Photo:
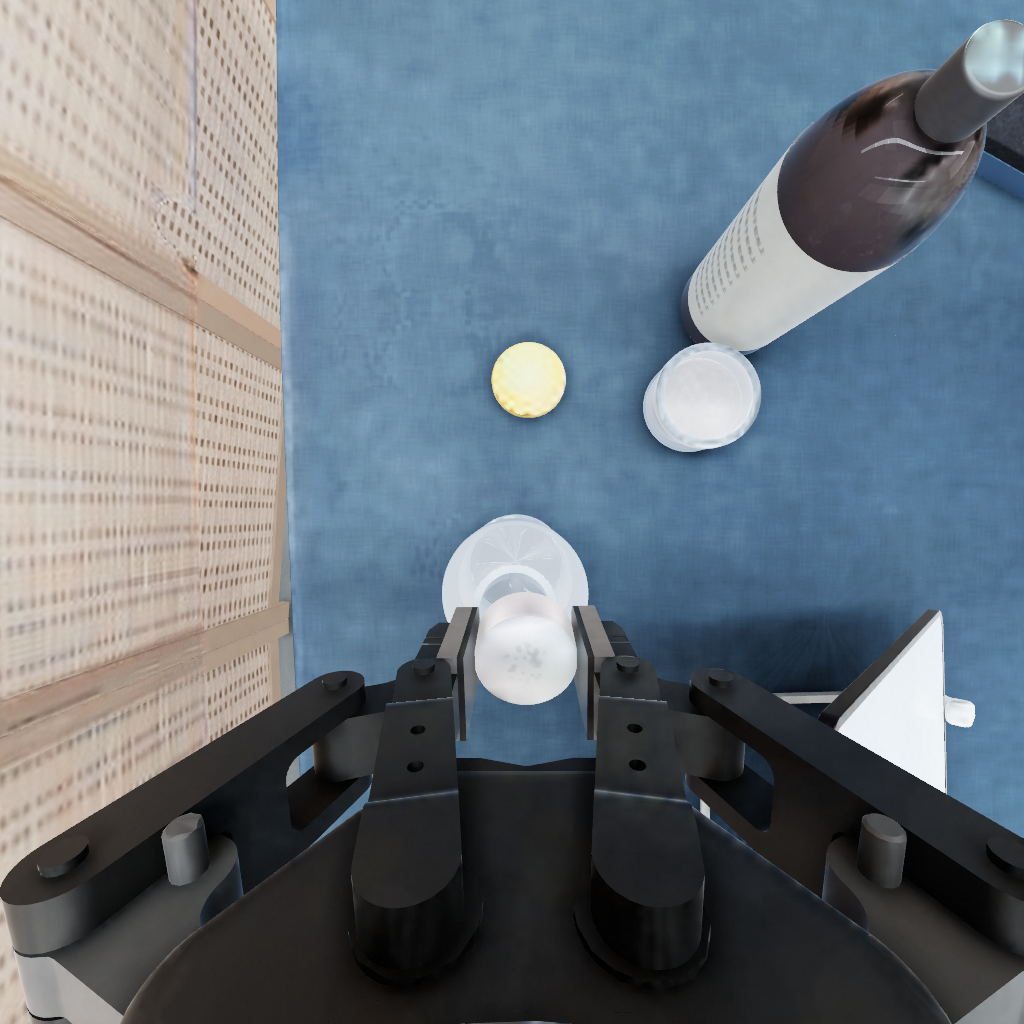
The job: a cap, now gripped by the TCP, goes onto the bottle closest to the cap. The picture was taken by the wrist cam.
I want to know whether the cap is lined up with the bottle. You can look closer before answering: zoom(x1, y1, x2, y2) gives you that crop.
zoom(410, 510, 610, 710)
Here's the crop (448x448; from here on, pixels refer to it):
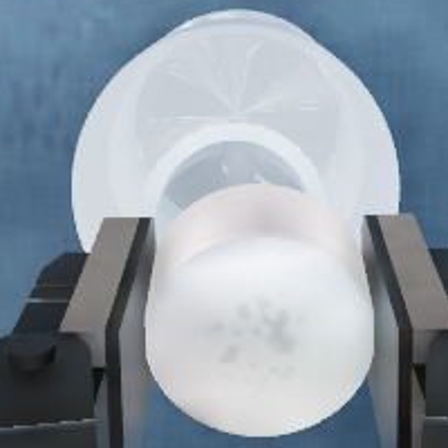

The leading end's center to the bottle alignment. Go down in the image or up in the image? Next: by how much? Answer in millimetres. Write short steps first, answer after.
Leading end at (258, 280), bottle at (234, 216)
Gap along the axis ≈ 26.4 mm
Pushed straight on, it lands at (255, 237)
Its miss has a component of 20.8 px down in the image
Scale that way ≈ 6.06 px/mm
Offset = 20.8 / 6.06 = 3.4 mm
Answer: 3.4 mm up

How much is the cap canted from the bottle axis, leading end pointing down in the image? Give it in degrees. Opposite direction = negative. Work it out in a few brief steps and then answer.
Leading end at (258, 280)
10 mm back along its center line: (259, 319)
If it were straight, that would be at (259, 300)
The difference has a component of 19.6 px down in the image
At about 7.54 px/mm, that's 19.6 / 7.54 = 2.6 mm
Its tail end leans asin(2.6 / 10) = 15° that way, so its leading end points up in the image
Answer: -15

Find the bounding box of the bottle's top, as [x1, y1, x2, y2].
[139, 122, 329, 311]

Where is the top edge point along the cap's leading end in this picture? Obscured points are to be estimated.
(258, 182)

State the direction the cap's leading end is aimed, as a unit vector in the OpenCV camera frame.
[0.01, -0.28, 0.96]
